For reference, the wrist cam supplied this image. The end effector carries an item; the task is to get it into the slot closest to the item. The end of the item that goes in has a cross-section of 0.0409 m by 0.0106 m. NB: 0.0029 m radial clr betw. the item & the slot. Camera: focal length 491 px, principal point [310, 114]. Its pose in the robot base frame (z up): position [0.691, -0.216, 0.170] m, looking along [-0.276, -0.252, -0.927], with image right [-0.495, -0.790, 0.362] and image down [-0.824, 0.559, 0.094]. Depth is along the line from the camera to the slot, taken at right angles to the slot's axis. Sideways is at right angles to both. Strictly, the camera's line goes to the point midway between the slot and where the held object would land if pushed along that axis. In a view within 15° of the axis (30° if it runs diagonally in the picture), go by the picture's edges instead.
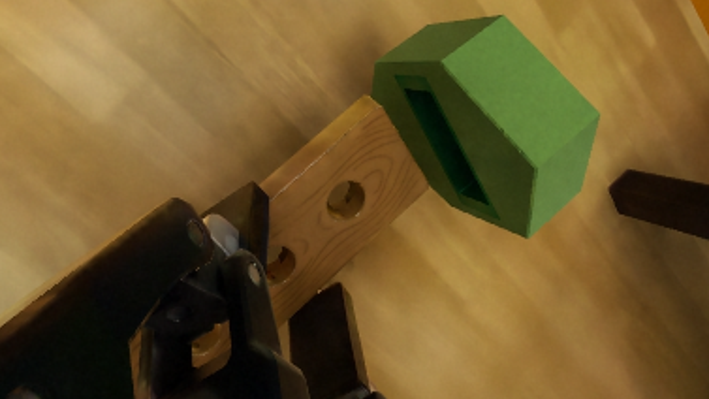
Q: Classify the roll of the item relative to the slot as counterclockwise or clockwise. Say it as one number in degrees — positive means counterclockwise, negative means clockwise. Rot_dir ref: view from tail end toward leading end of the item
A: -13
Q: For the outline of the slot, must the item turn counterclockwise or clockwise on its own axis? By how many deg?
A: Counterclockwise, 13 deg
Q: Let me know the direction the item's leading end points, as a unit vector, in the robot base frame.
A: [0.11, -0.99, 0.06]
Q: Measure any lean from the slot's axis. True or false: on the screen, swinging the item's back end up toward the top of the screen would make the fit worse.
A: False
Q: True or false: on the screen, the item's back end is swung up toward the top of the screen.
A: False
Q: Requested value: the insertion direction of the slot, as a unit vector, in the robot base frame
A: [0.00, -1.00, 0.00]
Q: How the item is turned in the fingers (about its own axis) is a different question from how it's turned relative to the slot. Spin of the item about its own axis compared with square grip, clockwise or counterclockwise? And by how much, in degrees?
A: Clockwise, 9 deg
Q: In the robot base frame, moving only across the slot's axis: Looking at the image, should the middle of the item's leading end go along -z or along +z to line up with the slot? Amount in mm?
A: +z, 4.7 mm
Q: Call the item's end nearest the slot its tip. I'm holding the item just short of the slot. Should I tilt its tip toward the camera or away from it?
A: Away from the camera.
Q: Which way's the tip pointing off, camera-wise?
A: Toward the camera.
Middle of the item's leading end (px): [401, 139]
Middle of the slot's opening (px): [446, 146]
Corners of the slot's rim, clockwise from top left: [403, 88], [431, 91], [489, 205], [459, 194]
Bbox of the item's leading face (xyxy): [369, 93, 431, 179]
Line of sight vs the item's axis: 75 deg
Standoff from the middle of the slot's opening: 11.3 mm
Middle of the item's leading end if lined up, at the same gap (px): [422, 166]
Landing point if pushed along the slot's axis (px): [425, 120]
